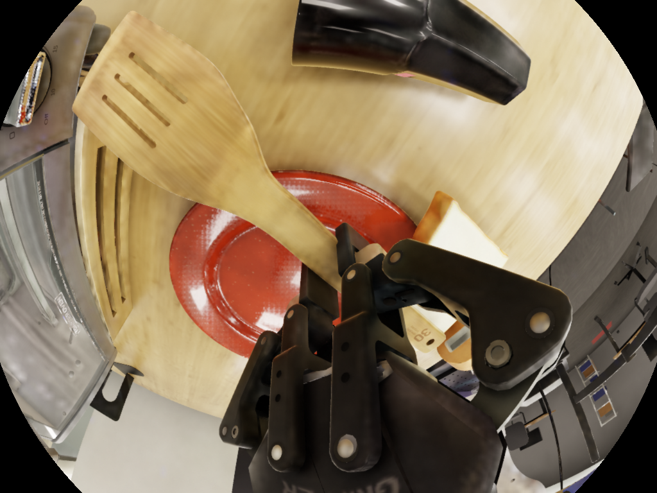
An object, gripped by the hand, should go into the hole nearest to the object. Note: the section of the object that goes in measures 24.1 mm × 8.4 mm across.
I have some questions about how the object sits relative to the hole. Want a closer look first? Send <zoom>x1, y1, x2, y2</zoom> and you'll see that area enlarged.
<zoom>380, 280, 490, 390</zoom>
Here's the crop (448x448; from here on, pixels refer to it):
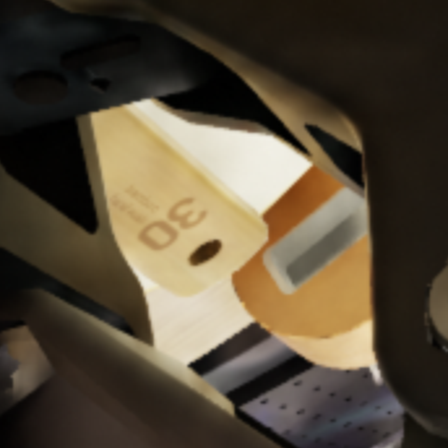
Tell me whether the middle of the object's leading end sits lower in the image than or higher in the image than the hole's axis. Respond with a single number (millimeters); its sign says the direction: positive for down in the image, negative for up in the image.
+12.5
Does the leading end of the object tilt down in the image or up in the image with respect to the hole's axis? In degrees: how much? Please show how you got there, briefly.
Leading end at x=227, y=261
50 mm back along its center line: x=124, y=175
If it were straight, that would be at x=121, y=172
The difference has a component of 4.8 px down in the image
At about 4.54 px/mm, that's 4.8 / 4.54 = 1.1 mm
Its tail end leans asin(1.1 / 50) = 1° that way, so its leading end points up in the image
So: 1 degree up
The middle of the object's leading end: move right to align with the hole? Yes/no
Yes
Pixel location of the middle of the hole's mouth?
x=324, y=235
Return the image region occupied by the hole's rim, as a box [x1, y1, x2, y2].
[266, 180, 383, 291]
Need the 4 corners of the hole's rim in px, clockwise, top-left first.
x=266, y=253, x=356, y=180, x=383, y=215, x=290, y=291
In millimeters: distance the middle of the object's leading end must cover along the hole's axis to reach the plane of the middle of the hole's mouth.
36.6 mm
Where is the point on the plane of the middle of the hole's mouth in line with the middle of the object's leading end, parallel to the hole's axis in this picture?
x=282, y=307
